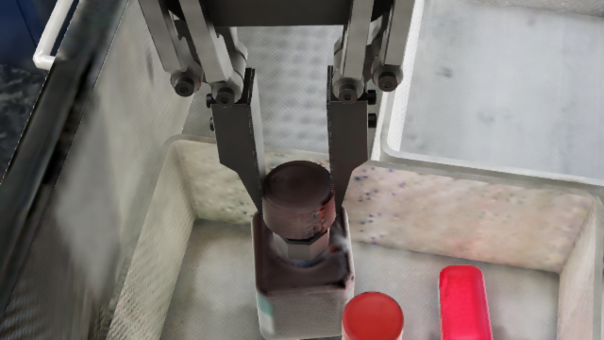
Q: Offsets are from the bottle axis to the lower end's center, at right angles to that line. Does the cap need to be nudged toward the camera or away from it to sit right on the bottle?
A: Away from it
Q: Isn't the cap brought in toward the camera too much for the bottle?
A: Yes
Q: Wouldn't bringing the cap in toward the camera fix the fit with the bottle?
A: No
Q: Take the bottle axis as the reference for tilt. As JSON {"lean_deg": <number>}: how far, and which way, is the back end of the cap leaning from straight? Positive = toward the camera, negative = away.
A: {"lean_deg": -14}
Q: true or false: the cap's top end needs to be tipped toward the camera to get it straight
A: true
